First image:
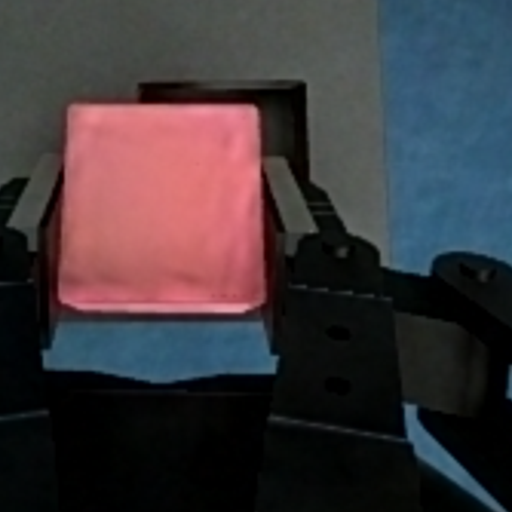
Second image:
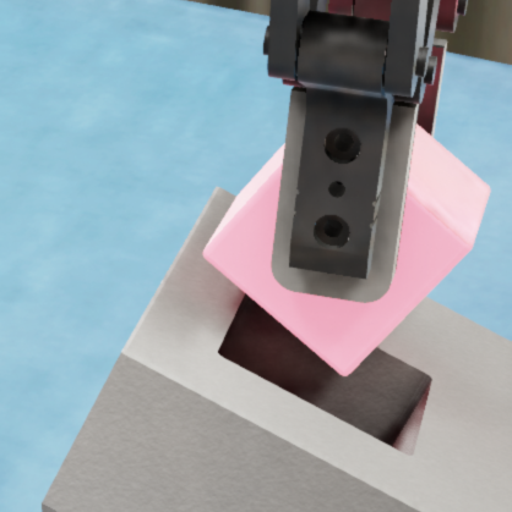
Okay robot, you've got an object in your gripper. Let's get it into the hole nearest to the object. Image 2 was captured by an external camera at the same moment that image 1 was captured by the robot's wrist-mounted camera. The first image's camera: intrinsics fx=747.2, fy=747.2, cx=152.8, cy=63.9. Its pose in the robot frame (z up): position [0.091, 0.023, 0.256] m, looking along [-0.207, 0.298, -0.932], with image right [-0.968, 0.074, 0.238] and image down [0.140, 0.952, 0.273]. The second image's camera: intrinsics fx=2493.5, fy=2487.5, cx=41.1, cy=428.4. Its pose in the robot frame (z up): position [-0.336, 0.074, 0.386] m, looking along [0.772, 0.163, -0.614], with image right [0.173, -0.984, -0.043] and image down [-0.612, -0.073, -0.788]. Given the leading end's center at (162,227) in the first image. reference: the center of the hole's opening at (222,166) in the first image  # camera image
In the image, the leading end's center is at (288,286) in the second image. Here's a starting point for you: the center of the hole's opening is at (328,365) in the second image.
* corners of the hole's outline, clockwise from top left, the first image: (136,81), (306,79), (312,254), (137,255)
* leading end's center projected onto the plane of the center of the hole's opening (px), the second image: (276,306)
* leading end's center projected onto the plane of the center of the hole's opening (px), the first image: (162,225)

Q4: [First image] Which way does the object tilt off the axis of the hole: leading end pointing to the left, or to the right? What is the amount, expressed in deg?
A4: left, 1°

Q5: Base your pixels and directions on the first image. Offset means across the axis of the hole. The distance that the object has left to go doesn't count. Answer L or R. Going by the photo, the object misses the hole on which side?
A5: L

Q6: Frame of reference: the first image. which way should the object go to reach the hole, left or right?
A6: right

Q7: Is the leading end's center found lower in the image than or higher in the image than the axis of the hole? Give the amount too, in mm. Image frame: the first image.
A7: lower, 13.6 mm

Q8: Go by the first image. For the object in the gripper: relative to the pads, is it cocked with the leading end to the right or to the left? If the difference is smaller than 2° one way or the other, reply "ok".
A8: ok

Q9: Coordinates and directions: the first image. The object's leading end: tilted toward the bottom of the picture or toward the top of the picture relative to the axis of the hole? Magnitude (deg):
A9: down, 13°

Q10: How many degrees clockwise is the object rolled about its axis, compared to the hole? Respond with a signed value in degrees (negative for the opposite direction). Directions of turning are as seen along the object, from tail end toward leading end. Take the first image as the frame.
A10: 1
